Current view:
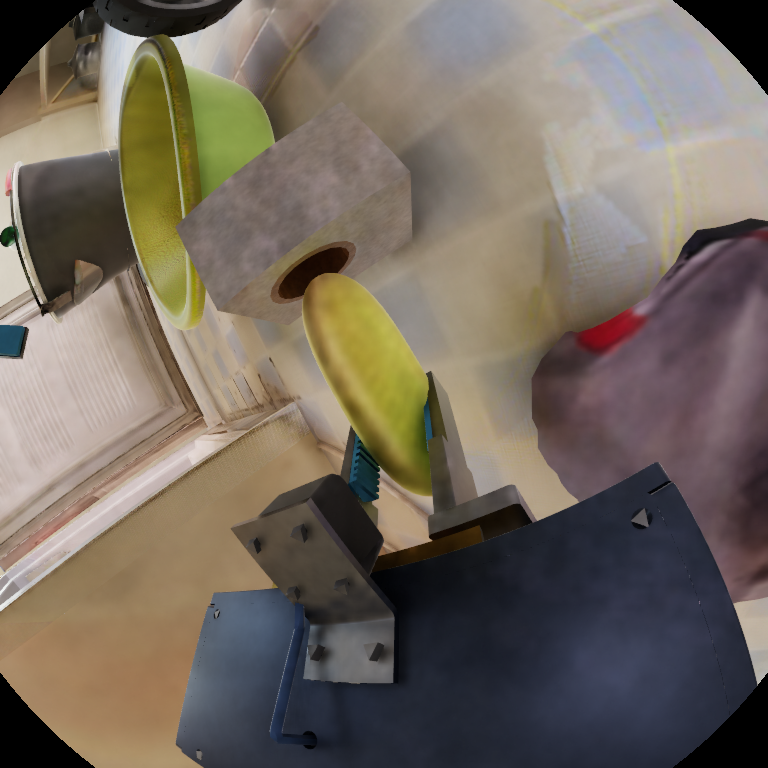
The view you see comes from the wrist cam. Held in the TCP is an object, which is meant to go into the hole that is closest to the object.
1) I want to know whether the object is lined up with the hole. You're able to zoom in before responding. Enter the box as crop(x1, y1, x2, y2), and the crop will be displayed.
crop(140, 190, 510, 560)
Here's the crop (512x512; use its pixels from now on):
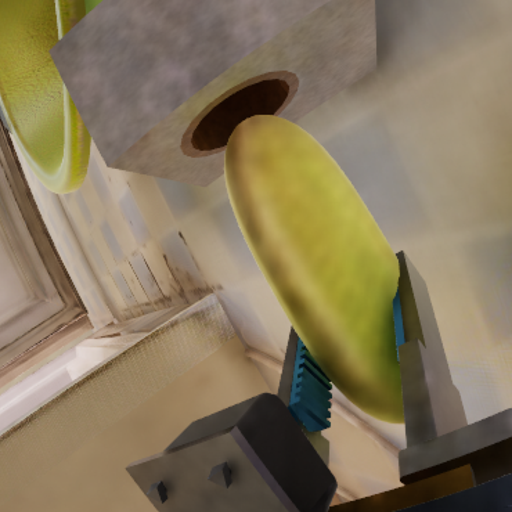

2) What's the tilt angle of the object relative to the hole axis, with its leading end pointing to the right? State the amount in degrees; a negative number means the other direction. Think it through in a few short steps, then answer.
Leading end at [248, 122]
50 mm back along its center line: [311, 234]
If it were straight, that would be at [321, 230]
The difference has a component of 10.0 px to the left
At about 2.77 px/mm, that's 10.0 / 2.77 = 3.6 mm
Its tail end leans asin(3.6 / 50) = 4° that way, so its leading end points to the right
So: 4

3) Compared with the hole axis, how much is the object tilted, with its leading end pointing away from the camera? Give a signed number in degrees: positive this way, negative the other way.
5

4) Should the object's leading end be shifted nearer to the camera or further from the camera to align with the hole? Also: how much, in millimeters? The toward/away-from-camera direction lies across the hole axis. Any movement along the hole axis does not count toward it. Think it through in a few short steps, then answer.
Leading end at [248, 122], hole at [241, 116]
Gap along the axis ≈ 3.5 mm
Pushed straight in, it lands at [243, 115]
Its miss has a component of 0.6 px further from the camera
Scale that way ≈ 0.92 px/mm
Offset = 0.6 / 0.92 = 0.7 mm
So: 0.7 mm nearer

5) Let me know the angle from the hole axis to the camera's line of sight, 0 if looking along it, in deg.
69

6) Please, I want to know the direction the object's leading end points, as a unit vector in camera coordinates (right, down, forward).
[-0.49, -0.87, 0.06]

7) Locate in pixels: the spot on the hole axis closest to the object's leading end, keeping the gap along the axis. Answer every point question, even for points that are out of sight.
[245, 123]

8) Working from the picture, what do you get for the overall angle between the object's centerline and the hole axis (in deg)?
6
